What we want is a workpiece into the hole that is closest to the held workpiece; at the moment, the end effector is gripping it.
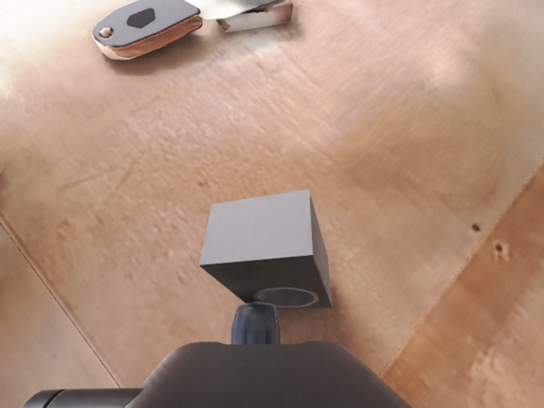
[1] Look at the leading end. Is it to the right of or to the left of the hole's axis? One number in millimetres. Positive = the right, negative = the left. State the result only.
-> -17.3

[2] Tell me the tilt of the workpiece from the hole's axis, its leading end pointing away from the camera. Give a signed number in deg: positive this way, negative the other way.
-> -16

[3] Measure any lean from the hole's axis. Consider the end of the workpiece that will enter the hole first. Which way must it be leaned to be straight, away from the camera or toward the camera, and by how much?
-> Away from the camera, 16°
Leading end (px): [256, 301]
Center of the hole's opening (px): [285, 298]
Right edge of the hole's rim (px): [314, 299]
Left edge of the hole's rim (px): [257, 297]
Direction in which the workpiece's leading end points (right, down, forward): [0.00, -0.94, 0.35]
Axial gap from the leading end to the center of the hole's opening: 2.0 mm
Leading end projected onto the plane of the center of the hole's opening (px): [256, 297]
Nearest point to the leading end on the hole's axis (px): [285, 301]
